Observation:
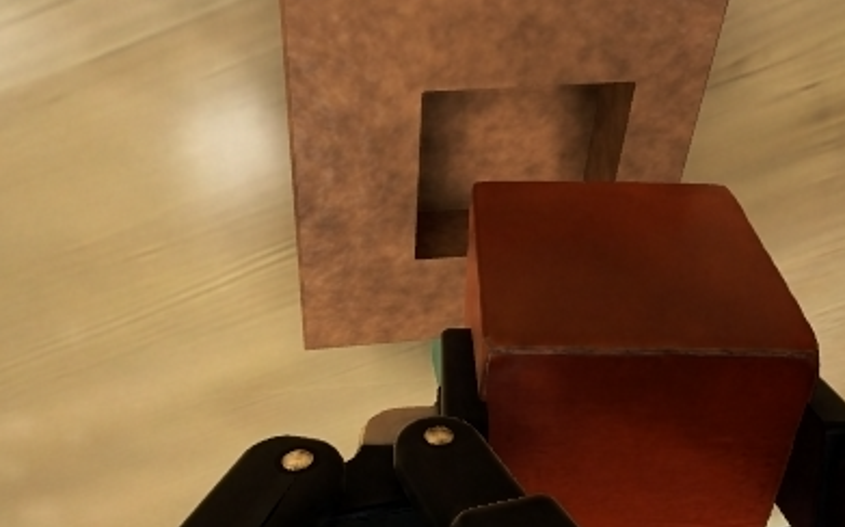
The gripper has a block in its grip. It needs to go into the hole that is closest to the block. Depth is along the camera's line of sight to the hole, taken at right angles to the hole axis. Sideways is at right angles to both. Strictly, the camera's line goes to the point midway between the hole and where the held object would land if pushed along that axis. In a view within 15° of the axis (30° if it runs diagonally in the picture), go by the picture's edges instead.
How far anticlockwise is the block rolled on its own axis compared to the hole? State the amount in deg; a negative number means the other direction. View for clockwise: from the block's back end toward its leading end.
1
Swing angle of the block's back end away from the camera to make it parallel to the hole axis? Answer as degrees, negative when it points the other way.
9
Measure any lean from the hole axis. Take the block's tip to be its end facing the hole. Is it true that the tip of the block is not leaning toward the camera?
Yes
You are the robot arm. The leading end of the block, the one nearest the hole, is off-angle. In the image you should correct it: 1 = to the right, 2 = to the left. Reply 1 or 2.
2
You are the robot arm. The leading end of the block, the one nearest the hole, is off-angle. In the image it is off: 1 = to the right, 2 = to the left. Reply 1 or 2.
1
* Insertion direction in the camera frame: [-0.15, -0.60, 0.79]
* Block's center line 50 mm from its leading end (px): (633, 469)
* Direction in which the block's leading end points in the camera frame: [0.01, -0.52, 0.85]
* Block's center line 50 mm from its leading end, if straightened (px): (677, 485)
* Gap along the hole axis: 41.6 mm
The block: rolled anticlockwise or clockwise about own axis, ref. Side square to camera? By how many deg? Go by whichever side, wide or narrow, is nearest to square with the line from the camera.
Clockwise, 18 deg
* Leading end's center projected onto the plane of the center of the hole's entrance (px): (534, 170)
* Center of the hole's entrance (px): (519, 175)
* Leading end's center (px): (585, 281)
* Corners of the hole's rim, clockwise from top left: (421, 91), (636, 81), (601, 246), (414, 260)
